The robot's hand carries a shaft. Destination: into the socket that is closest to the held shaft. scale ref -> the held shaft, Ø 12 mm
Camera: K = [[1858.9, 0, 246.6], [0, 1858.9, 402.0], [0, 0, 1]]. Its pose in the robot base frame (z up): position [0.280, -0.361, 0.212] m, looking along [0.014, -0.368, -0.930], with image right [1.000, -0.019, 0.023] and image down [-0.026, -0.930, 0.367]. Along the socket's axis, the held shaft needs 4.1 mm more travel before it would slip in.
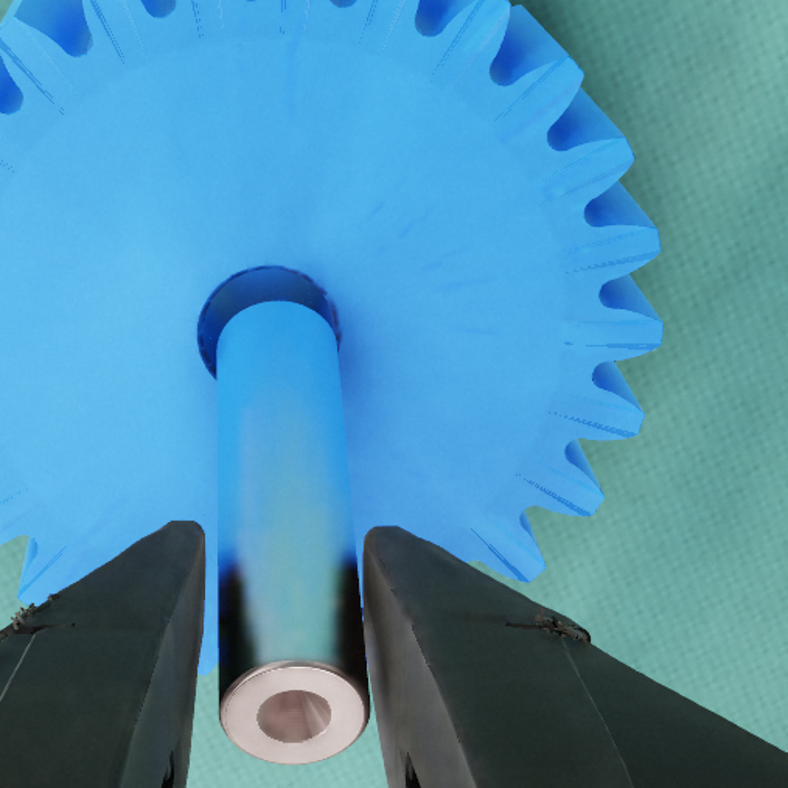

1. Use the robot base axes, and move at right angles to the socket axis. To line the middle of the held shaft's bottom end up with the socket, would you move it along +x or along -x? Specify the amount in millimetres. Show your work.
Move right ≈ -0.6 mm, along [1.00, 0.09, 0.00]
Move farther from the camera ≈ -0.1 mm, along [0.09, -1.00, 0.00]
x: -0.6 × 1.0 + -0.1 × 0.09 = -0.6 mm
So: -x, 0.6 mm
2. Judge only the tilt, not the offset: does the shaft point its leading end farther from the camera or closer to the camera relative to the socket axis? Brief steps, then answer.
If it were straight, the shaft would be seen about 20° from end-on
It's seen about 35° from end-on
Its rear end leans 35 - 20 = 15° farther from the camera, so its leading end points closer to the camera
So: Closer
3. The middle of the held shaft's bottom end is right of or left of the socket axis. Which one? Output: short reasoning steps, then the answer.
Leading end at (276, 348), socket at (269, 334)
Gap along the axis ≈ 4.1 mm
Pushed straight in, it lands at (275, 334)
Its miss has a component of 6.1 px right
Scale that way ≈ 9.81 px/mm
Offset = 6.1 / 9.81 = 0.6 mm
So: Right
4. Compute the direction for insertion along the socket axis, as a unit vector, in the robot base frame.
[0.00, 0.00, -1.00]
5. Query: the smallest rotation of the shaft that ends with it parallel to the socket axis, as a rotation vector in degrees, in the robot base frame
[-15, 1, 0]
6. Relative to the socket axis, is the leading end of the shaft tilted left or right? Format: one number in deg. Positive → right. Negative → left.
2
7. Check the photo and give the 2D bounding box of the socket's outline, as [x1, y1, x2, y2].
[202, 270, 335, 396]
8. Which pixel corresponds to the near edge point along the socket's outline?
(262, 270)
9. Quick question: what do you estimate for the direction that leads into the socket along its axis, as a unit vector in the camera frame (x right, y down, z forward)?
[-0.02, -0.37, 0.93]
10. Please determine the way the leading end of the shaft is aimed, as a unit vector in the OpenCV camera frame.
[-0.02, -0.60, 0.80]
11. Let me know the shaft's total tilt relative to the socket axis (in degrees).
15°
